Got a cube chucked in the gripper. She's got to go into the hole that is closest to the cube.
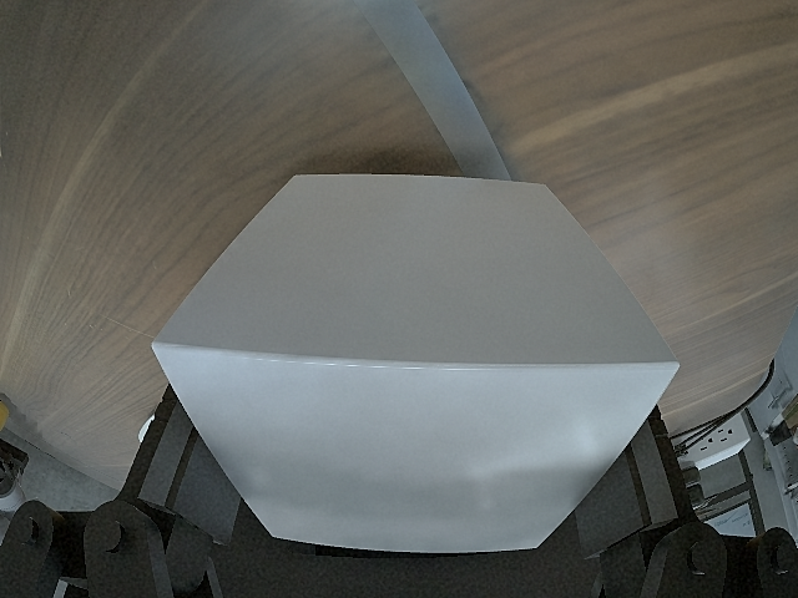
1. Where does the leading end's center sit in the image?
(409, 443)
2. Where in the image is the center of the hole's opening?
(405, 451)
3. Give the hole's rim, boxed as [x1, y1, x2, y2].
[288, 359, 525, 552]
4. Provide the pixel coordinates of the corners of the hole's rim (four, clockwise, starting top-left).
(311, 362), (496, 359), (525, 549), (288, 552)
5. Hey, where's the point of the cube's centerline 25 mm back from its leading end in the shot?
(412, 386)
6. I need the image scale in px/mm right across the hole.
3.3
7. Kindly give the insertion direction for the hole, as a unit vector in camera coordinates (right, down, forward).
[0.01, 0.69, 0.73]
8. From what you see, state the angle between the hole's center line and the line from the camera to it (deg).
20°
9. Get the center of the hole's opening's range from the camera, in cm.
11.8 cm
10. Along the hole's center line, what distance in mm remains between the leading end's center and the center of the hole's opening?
8 mm
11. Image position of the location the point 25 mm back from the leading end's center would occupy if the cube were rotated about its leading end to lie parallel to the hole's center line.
(410, 403)
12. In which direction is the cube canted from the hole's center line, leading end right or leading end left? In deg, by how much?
left, 1°
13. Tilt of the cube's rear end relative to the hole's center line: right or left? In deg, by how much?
right, 1°
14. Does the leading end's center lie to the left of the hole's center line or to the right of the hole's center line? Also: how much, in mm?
right, 1 mm
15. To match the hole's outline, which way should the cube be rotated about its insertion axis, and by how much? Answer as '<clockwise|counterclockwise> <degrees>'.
counterclockwise 3
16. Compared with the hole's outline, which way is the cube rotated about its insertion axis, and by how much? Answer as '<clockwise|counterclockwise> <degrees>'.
clockwise 3
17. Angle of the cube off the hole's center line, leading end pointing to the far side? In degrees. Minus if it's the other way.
-11
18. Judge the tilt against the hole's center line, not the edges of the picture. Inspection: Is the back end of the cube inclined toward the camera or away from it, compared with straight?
The back end is inclined 11° away from the camera.
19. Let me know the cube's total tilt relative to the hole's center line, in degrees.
11°
